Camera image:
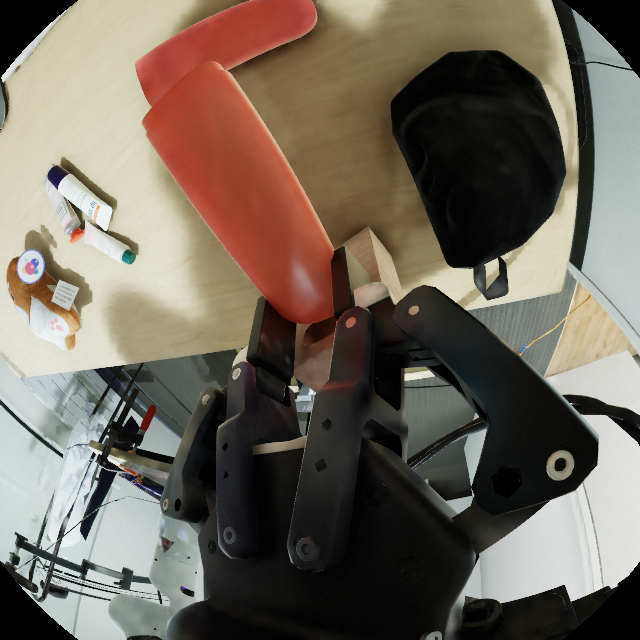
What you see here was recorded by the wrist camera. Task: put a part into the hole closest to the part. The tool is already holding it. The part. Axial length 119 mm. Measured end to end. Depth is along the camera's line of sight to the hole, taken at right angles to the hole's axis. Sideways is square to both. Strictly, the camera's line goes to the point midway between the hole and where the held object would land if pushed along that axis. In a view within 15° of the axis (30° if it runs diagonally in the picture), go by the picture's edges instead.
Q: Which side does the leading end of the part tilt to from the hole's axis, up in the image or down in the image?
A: Down
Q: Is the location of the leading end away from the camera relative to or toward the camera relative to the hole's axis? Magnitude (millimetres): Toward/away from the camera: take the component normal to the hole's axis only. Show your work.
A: Leading end at (325, 315), hole at (331, 321)
Gap along the axis ≈ 2.4 mm
Pushed straight in, it lands at (328, 318)
Its miss has a component of 3.8 px away from the camera
Scale that way ≈ 1.01 px/mm
Offset = 3.8 / 1.01 = 3.8 mm
=> Away, 3.8 mm
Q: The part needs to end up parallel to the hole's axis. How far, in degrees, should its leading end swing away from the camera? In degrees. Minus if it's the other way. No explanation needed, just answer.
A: -2
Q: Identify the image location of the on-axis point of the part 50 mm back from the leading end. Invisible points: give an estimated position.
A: (265, 223)
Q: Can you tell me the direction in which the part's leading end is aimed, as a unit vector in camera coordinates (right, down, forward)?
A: [0.49, 0.73, 0.47]
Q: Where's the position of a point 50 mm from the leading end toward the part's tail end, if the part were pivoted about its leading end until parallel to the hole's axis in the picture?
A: (246, 239)
